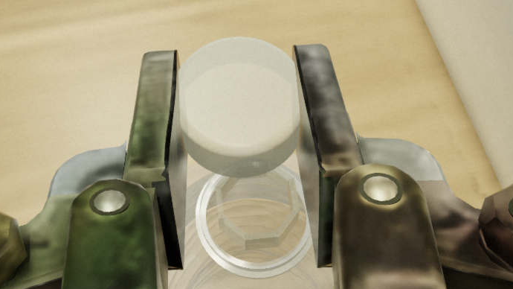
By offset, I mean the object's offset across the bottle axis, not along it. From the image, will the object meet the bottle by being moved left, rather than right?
No
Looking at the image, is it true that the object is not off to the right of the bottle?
Yes
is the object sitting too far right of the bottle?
no
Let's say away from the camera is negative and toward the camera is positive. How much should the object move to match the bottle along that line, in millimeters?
+4.7 mm
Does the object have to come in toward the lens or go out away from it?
in
